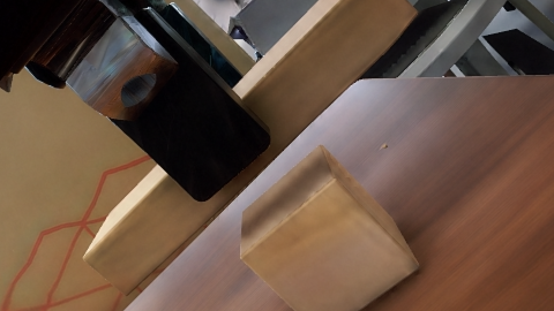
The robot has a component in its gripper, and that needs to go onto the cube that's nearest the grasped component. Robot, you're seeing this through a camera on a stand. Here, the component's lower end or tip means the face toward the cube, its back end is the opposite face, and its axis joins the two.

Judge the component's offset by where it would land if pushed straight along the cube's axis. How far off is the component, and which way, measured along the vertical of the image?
3 mm toward the top

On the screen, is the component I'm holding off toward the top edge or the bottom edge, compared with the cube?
top

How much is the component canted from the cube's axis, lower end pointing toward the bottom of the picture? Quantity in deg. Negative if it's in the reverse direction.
-1
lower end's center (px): (256, 157)
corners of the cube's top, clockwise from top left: (240, 212), (321, 141), (336, 177), (237, 259)
